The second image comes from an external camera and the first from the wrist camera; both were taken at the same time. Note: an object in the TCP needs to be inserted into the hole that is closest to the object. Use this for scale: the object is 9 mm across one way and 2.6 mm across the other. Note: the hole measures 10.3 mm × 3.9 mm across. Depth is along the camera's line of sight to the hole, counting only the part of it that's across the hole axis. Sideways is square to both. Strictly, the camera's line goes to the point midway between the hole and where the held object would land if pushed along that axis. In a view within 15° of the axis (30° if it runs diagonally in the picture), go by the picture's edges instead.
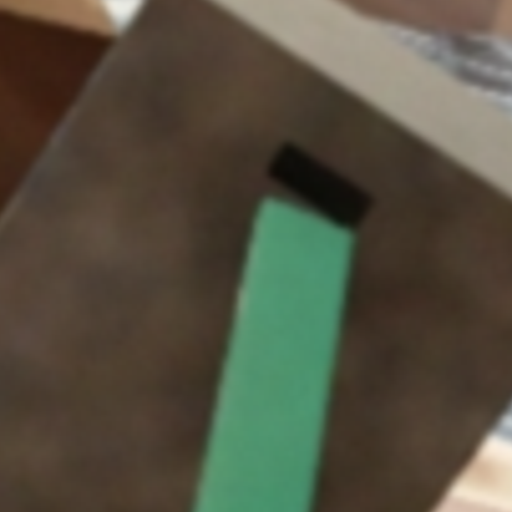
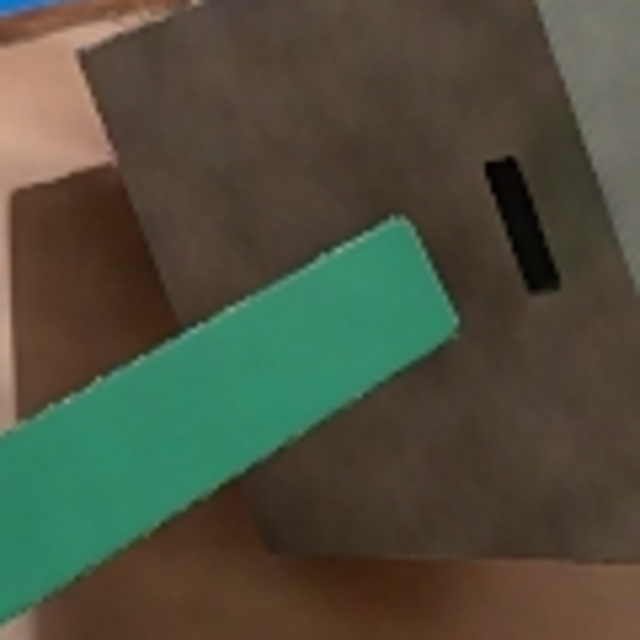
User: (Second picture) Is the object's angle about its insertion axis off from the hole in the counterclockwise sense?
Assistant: Yes.
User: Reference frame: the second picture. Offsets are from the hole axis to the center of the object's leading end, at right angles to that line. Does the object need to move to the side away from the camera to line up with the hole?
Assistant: No
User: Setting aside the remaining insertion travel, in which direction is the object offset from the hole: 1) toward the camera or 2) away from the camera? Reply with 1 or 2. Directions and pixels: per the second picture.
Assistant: 2
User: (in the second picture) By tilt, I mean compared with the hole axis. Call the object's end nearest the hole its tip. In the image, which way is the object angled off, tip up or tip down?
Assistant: Tip up
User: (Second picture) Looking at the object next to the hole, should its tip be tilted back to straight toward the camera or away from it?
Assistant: Its tip should be tilted back away from the camera.
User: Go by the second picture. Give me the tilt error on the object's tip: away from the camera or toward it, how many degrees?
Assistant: Toward the camera, 10°
